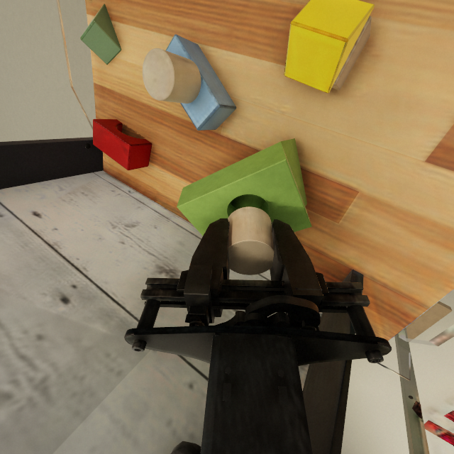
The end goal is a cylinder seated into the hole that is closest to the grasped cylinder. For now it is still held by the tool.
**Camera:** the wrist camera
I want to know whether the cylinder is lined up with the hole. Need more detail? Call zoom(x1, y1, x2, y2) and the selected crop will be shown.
zoom(170, 150, 300, 280)
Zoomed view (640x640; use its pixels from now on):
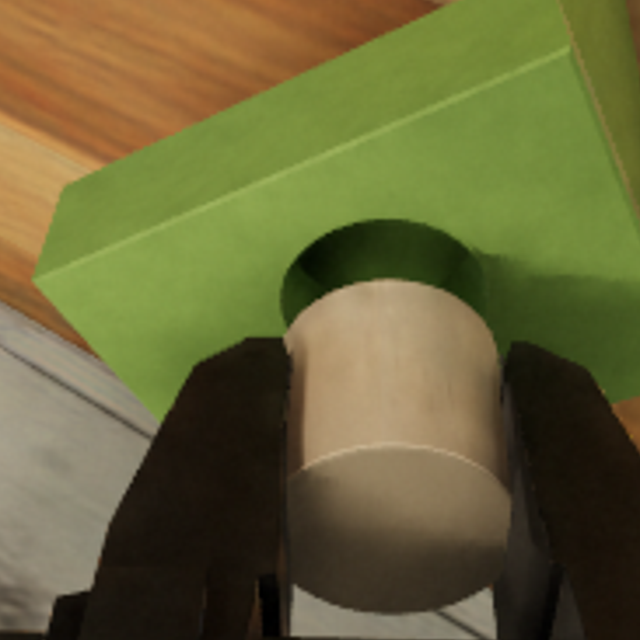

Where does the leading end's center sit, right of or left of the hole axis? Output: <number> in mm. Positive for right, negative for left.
0.1

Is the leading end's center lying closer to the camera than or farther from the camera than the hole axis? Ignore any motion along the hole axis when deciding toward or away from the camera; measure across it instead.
Closer

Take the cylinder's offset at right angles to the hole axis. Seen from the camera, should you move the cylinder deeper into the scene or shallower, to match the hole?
Deeper

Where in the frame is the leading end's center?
(386, 366)

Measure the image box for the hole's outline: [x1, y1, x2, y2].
[280, 218, 487, 376]

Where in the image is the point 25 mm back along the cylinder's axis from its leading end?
(390, 509)

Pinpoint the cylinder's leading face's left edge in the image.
(278, 369)

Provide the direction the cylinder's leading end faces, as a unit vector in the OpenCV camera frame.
[0.06, -0.66, 0.75]

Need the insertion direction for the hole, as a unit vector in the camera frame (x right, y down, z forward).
[0.04, -0.70, 0.71]

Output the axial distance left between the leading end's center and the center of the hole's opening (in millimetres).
15.2 mm

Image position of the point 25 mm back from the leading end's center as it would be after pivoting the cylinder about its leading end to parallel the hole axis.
(392, 518)

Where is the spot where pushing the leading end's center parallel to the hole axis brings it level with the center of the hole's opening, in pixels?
(384, 291)

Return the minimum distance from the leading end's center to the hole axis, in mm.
2.2 mm
